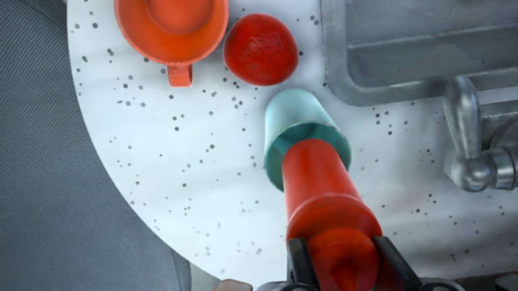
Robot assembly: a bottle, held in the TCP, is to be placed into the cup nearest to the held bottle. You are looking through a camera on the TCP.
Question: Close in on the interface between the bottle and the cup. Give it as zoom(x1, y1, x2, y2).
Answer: zoom(150, 1, 440, 291)
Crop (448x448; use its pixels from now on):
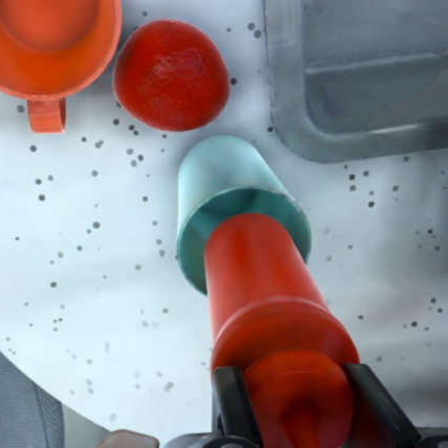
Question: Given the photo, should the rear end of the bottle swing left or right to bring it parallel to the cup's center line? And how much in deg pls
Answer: right, 1 degree
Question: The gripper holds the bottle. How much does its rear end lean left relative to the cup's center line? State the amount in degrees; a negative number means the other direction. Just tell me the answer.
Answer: 1
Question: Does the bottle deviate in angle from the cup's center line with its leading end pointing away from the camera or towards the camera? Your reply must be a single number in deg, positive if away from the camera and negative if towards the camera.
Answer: 4
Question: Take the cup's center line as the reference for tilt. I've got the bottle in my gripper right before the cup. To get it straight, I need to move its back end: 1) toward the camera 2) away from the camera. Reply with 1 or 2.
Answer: 2
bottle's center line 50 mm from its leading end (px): [270, 327]
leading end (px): [248, 252]
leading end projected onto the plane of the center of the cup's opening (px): [246, 247]
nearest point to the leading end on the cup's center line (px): [246, 252]
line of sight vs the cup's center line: 30 degrees
